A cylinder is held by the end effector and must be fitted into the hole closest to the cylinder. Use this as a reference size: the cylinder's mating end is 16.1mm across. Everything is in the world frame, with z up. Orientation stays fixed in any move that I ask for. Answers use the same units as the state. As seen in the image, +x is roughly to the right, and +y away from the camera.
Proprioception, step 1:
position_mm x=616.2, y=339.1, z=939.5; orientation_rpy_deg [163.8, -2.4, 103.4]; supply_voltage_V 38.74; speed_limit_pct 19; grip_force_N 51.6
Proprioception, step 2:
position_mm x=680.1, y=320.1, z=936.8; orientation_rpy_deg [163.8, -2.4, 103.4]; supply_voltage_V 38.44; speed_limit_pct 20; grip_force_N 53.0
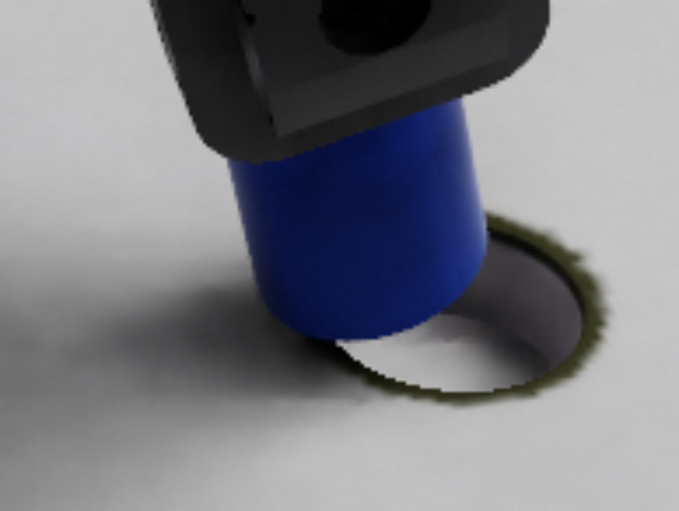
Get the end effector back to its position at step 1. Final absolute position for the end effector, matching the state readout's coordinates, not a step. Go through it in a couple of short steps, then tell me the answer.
Now at x=680.1, y=320.1, z=936.8
Move by x=-63.9, y=19.0, z=2.7
x: 680.1 - 63.9 = 616.2
y: 320.1 + 19.0 = 339.1
z: 936.8 + 2.7 = 939.5
Answer: x=616.2, y=339.1, z=939.5
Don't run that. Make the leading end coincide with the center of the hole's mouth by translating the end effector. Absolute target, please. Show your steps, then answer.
Now at x=680.1, y=320.1, z=936.8
Move by x=5.7, y=1.7, z=-4.7
x: 680.1 + 5.7 = 685.8
y: 320.1 + 1.7 = 321.8
z: 936.8 - 4.7 = 932.1
Answer: x=685.8, y=321.8, z=932.1
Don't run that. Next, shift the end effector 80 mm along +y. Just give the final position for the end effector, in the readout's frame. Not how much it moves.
x=680.1, y=400.1, z=936.8
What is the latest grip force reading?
53.0 N
